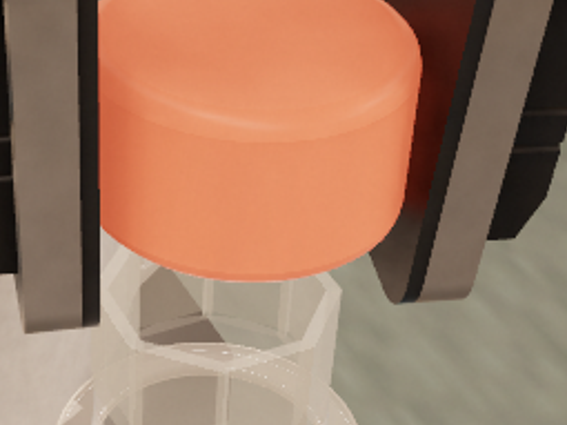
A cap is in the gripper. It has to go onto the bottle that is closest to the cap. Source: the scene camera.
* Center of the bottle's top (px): [218, 289]
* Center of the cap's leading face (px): [242, 194]
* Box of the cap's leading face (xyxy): [82, 111, 400, 290]
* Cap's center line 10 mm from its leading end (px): [247, 98]
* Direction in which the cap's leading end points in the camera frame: [-0.07, 0.77, 0.64]
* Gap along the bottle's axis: 12 mm
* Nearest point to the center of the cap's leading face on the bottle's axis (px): [224, 190]
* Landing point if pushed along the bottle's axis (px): [234, 292]
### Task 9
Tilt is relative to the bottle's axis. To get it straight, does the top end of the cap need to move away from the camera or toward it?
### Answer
Toward
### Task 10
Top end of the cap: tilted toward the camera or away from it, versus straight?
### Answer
Away
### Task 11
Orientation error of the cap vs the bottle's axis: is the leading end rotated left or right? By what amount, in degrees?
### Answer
0.6° right
